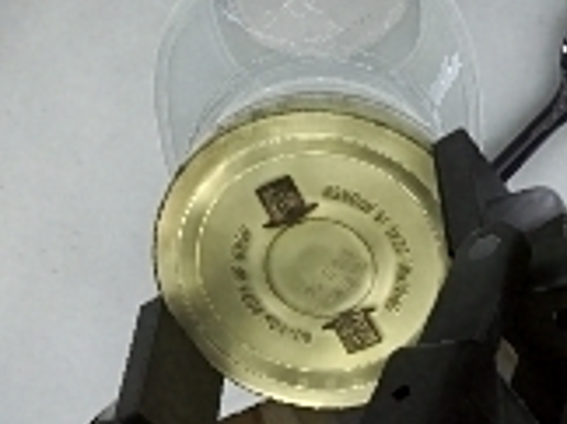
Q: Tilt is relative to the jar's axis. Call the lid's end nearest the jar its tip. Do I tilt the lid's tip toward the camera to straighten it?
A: Yes.

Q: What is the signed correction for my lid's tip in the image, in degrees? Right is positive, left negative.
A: -7°

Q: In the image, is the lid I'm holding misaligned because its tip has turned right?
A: Yes
